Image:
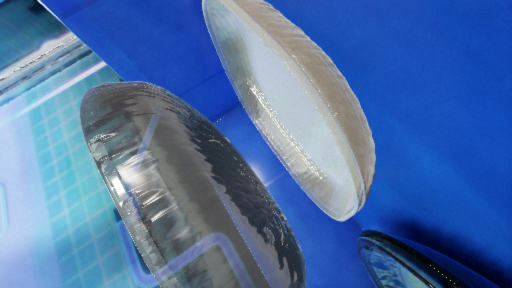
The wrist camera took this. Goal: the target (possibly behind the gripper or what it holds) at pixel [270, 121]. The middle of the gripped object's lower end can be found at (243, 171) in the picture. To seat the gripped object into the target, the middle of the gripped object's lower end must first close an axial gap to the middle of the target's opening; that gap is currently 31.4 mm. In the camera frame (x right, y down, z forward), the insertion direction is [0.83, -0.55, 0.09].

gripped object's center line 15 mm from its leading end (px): (223, 188)
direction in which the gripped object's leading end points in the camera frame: [0.78, -0.62, -0.05]
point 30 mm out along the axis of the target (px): (230, 147)
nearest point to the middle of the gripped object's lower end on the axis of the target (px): (229, 148)
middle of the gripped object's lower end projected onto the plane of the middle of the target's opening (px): (289, 141)
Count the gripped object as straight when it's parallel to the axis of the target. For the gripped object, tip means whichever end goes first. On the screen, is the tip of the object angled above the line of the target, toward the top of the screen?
Yes
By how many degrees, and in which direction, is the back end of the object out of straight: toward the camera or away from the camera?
8°, away from the camera
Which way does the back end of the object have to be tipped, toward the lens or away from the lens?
Toward the lens
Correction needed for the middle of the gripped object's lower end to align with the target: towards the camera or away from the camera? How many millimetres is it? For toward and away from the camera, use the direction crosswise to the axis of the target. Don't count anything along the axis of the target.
Can't tell exactly from this view: somewhere between 10.0 mm away and 24.0 mm away. I'd look again from closer, or from another side.
